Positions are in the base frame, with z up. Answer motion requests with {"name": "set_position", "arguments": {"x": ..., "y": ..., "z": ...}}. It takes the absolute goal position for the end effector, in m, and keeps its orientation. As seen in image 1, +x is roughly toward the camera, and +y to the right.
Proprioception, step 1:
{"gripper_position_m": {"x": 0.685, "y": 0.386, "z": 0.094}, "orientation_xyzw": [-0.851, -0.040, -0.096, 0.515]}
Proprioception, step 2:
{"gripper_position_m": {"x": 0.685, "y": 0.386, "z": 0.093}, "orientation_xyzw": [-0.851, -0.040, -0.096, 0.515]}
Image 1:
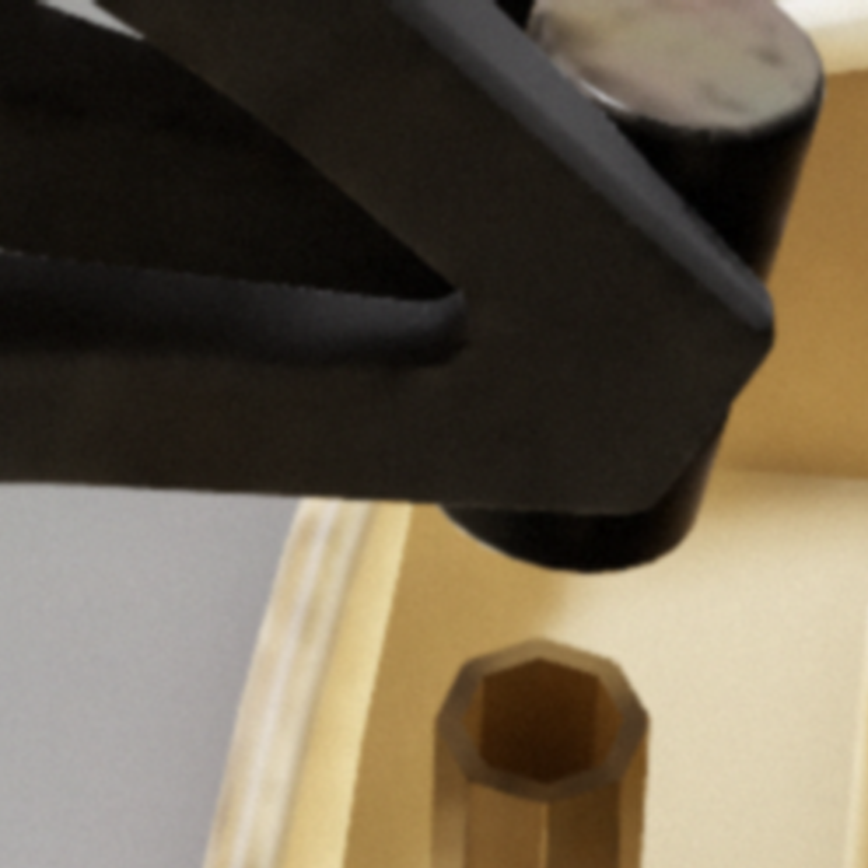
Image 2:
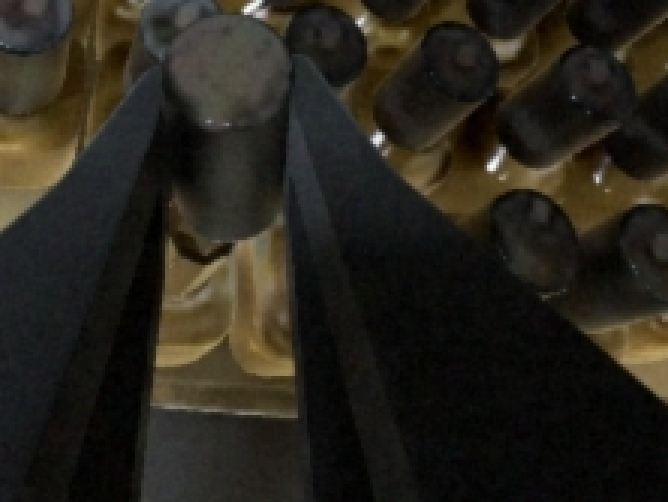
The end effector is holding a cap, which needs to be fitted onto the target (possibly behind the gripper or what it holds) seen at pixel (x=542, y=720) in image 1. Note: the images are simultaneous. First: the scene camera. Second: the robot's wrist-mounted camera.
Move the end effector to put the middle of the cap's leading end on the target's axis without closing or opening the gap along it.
{"name": "set_position", "arguments": {"x": 0.685, "y": 0.386, "z": 0.093}}
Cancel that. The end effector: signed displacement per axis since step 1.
{"x": 0.000, "y": 0.000, "z": -0.001}
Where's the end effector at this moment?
{"x": 0.685, "y": 0.386, "z": 0.093}
